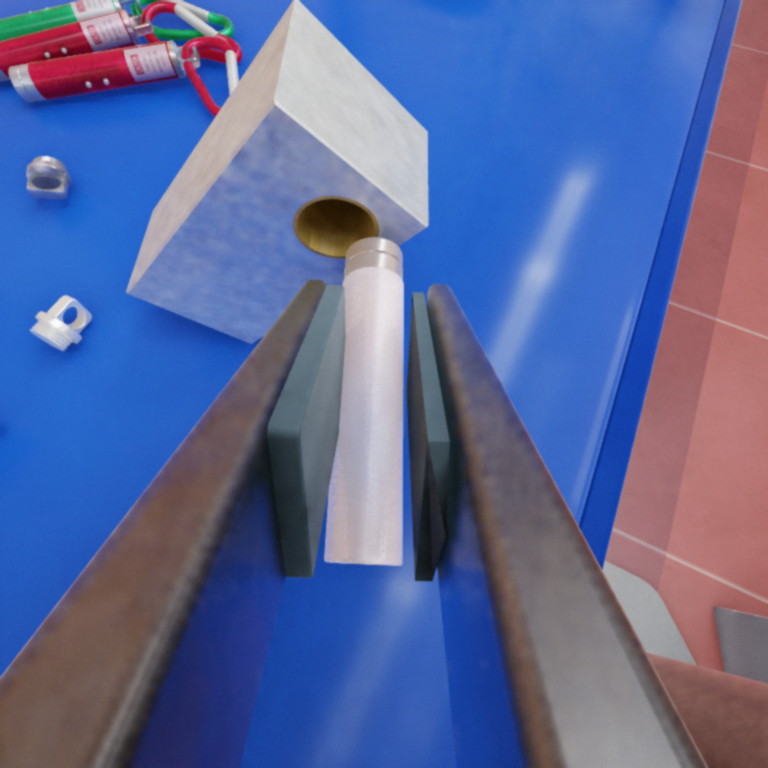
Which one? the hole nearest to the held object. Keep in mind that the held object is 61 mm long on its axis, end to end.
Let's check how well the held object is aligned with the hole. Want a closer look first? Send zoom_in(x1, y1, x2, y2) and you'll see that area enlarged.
zoom_in(210, 180, 590, 560)
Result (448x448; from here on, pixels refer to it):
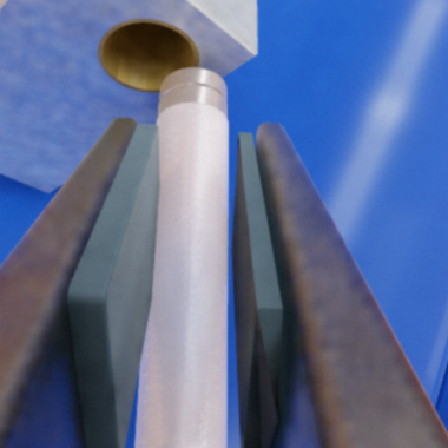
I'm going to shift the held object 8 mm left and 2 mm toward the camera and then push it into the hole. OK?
Yes. It's already straight, so go ahead.
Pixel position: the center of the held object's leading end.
(193, 84)
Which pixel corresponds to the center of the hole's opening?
(148, 59)
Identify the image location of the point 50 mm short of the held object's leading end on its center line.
(175, 366)
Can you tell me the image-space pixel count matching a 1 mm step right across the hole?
5.7
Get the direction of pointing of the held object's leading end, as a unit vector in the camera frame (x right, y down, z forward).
[0.04, -0.92, 0.39]
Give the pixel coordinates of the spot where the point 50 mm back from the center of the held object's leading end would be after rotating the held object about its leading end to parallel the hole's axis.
(178, 364)
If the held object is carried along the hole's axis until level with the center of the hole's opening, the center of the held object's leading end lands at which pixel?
(194, 72)
